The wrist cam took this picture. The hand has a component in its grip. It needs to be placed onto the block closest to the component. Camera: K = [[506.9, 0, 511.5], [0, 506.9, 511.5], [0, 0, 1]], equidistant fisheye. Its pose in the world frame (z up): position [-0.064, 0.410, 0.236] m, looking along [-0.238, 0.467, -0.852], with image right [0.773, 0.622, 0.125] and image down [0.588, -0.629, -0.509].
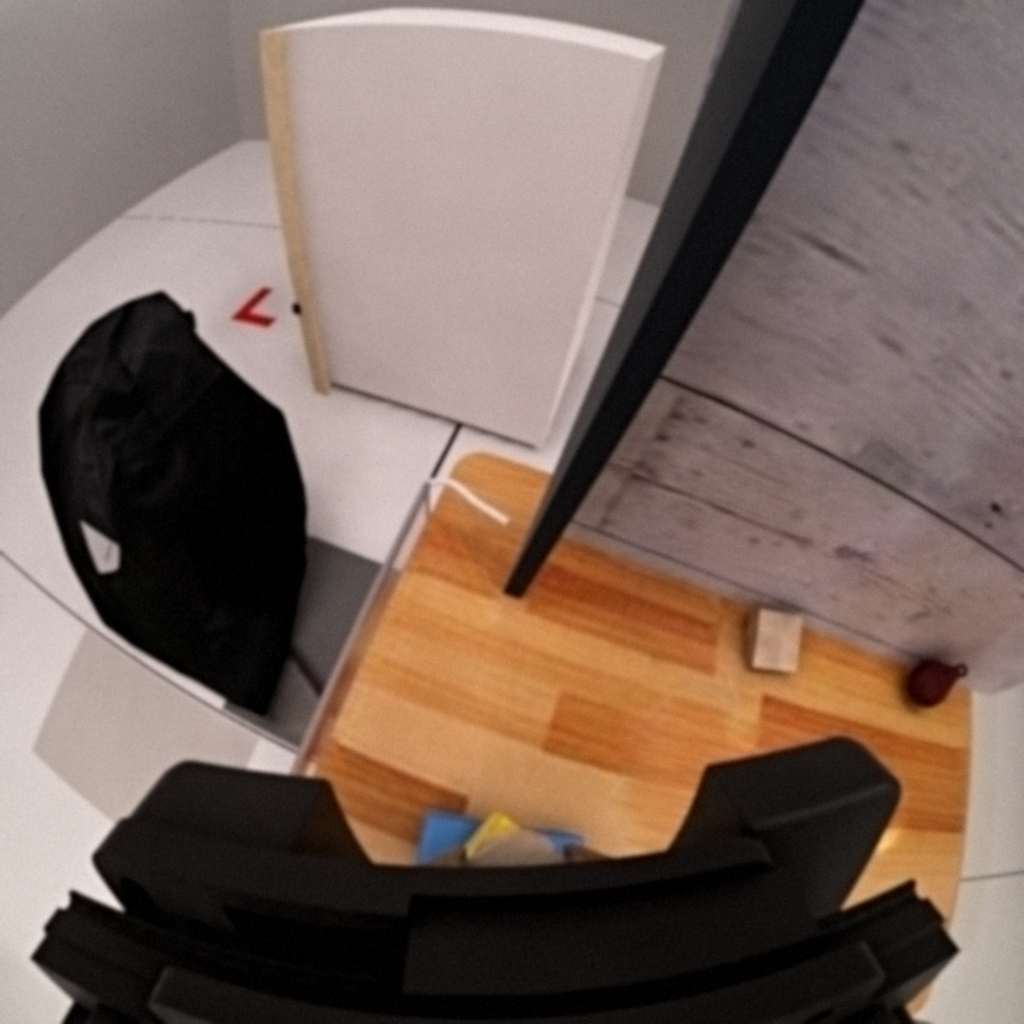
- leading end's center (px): (515, 872)
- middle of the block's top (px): (513, 877)
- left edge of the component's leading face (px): (467, 871)
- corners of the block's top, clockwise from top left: (503, 814), (579, 869), (522, 936), (444, 881)
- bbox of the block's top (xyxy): [444, 814, 579, 936]
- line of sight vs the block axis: 13°
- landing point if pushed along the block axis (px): (513, 869)
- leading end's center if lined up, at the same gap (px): (515, 880)
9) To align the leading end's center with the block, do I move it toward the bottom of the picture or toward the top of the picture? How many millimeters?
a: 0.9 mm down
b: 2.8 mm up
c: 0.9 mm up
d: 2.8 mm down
d
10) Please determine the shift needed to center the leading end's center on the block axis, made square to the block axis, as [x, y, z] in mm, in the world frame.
[1.7, -2.2, 0.0]
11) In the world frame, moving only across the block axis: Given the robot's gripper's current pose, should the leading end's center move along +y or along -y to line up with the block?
-y
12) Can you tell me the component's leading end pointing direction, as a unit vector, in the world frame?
[0.11, 0.06, -0.99]
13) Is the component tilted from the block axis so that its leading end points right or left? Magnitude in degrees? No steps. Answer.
7° right
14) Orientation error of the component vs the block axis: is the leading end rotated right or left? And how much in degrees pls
7° right
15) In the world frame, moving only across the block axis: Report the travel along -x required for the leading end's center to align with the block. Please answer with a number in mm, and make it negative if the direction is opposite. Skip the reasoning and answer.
-1.7
